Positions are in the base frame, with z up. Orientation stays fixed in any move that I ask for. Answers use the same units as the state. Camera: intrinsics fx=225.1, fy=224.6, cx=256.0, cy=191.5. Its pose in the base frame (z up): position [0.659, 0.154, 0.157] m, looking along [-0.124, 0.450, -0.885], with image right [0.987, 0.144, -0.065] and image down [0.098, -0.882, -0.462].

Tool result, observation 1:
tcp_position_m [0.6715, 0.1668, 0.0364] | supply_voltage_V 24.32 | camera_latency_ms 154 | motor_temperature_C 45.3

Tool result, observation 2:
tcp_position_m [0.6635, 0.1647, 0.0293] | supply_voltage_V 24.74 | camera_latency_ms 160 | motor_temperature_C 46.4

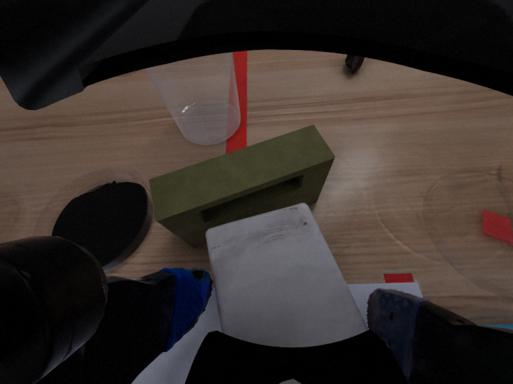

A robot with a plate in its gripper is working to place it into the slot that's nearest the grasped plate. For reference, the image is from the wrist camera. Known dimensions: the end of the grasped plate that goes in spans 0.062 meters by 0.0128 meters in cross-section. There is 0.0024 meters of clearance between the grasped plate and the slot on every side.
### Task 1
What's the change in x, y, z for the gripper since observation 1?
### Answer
[-0.0080, -0.0021, -0.0071]
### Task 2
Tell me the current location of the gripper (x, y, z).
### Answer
[0.6635, 0.1647, 0.0293]
